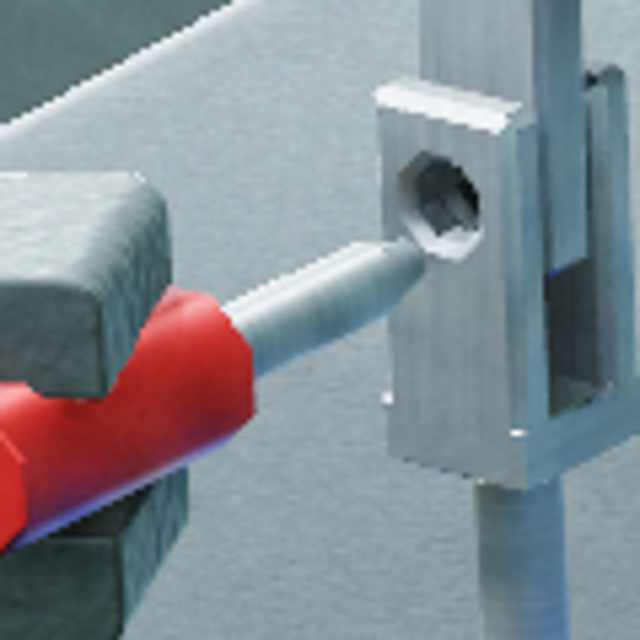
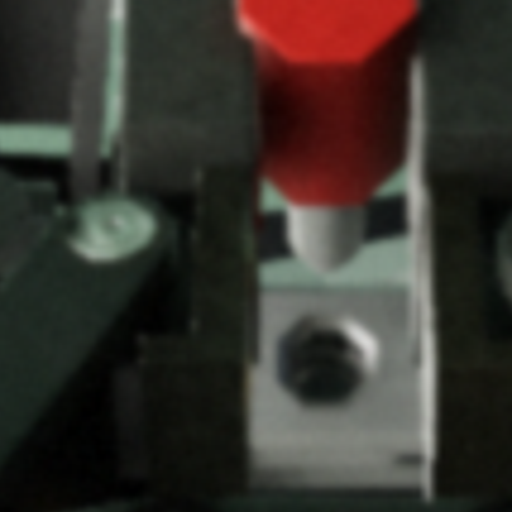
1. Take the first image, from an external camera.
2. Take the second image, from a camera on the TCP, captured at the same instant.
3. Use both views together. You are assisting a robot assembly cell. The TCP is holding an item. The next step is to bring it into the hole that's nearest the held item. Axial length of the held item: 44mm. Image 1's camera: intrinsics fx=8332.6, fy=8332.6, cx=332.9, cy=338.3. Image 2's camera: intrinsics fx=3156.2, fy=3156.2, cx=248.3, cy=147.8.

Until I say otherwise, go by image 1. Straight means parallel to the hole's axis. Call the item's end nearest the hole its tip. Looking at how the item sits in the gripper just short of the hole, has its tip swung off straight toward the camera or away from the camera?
Its tip has swung 2.4° away from the camera.

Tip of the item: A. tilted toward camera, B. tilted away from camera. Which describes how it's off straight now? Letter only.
B

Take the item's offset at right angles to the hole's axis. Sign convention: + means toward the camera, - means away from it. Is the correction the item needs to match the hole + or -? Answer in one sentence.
The correction is -.

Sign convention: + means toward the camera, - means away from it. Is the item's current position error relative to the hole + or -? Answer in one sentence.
The error is +.

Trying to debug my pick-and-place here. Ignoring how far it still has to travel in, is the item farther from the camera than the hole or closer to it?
Closer

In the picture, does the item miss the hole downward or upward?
It misses downward in the picture.
